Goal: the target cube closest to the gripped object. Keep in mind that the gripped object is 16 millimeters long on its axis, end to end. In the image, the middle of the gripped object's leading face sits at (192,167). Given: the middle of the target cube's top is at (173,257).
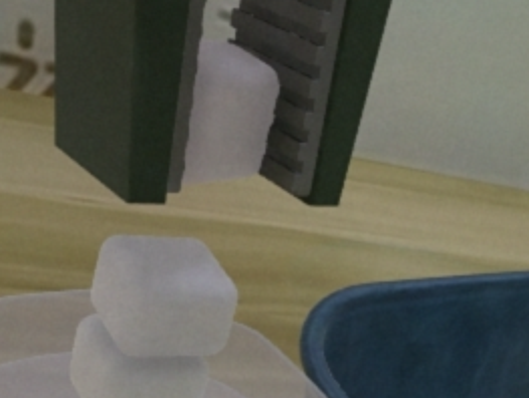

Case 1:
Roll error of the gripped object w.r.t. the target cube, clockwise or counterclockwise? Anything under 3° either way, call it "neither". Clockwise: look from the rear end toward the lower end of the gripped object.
Counterclockwise

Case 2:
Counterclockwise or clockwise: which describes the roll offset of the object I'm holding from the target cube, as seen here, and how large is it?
Counterclockwise, 20.2°.

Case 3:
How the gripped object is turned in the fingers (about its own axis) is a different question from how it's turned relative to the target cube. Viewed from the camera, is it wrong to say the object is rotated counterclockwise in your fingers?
No

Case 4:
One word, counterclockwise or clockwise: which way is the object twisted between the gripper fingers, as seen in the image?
counterclockwise

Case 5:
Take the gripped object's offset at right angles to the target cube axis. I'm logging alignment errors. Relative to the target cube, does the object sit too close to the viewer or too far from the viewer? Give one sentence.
It sits too far from the viewer.

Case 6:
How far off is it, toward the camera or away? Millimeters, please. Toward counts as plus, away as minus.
-2 mm

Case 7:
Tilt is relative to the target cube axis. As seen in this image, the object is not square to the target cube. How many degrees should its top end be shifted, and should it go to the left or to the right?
2.0 degrees, to the right

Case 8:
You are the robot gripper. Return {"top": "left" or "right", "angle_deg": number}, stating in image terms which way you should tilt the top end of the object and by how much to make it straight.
{"top": "right", "angle_deg": 2.0}

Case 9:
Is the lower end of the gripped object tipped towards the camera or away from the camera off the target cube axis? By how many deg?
Towards, 0.5°

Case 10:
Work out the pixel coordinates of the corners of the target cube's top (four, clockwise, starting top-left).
(104,227), (203,233), (242,287), (139,284)

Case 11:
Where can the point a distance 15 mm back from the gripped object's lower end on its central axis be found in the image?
(214,62)

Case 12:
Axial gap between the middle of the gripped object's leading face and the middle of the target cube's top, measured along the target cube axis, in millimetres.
13 mm

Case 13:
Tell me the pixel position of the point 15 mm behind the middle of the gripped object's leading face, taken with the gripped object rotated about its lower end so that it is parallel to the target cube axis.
(218,63)

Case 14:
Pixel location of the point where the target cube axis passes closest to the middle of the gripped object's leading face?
(194,174)

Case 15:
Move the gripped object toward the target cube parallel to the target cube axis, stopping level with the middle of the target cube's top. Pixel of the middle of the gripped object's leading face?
(171,249)
